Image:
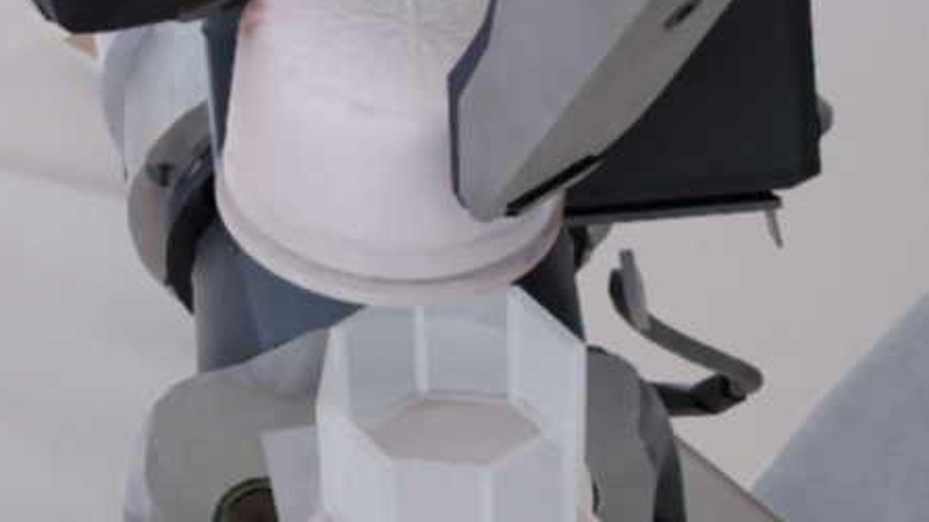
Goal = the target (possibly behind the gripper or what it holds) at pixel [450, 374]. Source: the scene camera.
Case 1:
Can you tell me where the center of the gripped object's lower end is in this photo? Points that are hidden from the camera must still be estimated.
[389, 194]

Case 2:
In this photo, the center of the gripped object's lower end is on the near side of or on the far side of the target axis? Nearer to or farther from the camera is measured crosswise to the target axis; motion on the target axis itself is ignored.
Far side

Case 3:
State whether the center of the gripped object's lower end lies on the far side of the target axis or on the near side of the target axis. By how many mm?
8.4 mm to the far side

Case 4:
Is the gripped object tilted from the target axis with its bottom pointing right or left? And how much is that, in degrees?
6 deg left

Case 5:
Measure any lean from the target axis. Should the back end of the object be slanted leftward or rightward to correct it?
It should be slanted leftward.

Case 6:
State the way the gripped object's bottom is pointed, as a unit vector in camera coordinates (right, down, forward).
[-0.08, 0.76, 0.64]

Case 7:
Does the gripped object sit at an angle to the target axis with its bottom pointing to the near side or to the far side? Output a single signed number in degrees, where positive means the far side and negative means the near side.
-6

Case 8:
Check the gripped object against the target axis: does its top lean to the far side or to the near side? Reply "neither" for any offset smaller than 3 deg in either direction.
Far side

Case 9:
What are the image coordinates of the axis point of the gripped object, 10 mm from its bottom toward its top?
[397, 111]

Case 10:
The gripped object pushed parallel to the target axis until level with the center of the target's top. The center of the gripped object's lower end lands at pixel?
[394, 314]

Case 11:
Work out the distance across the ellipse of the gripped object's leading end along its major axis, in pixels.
347

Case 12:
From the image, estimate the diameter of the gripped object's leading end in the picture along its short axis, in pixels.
214

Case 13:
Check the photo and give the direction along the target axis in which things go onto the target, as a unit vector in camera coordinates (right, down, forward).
[0.02, 0.70, 0.72]
